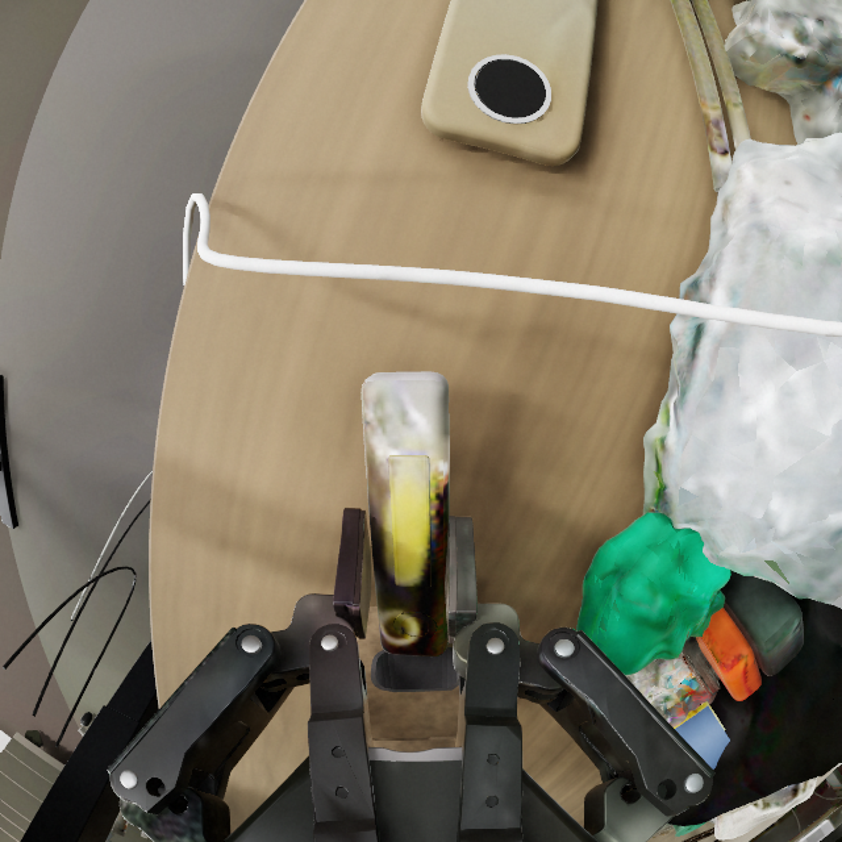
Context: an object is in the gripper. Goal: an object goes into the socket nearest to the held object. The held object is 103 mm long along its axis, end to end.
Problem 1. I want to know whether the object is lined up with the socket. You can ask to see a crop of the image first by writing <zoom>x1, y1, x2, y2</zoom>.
<zoom>300, 420, 600, 720</zoom>
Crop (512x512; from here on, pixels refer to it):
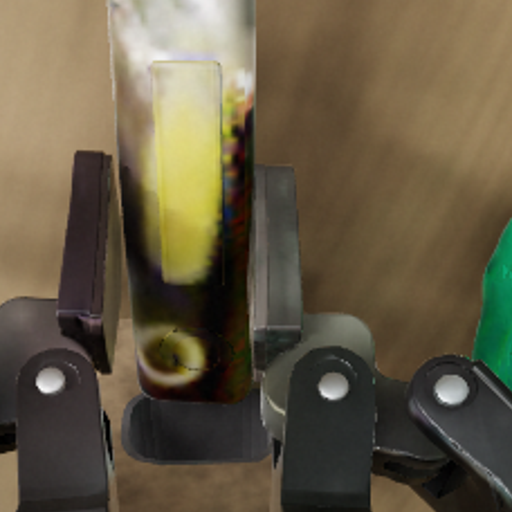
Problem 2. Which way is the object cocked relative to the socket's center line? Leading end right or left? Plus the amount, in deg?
left, 1 degree
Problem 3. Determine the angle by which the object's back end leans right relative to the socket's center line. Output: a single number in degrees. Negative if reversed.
+1
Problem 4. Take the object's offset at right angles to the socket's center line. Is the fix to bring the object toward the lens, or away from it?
Toward the lens, 9 mm.
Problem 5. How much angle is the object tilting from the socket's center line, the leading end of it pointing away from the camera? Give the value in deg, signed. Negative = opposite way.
-1
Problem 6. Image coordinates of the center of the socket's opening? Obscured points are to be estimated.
[200, 425]
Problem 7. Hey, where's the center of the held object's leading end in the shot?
[196, 389]
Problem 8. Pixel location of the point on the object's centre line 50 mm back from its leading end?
[188, 201]
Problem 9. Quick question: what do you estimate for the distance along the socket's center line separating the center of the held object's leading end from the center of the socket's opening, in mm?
2 mm
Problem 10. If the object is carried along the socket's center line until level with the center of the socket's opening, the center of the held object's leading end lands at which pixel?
[197, 396]
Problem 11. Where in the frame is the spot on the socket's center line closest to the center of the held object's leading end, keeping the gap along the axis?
[200, 418]
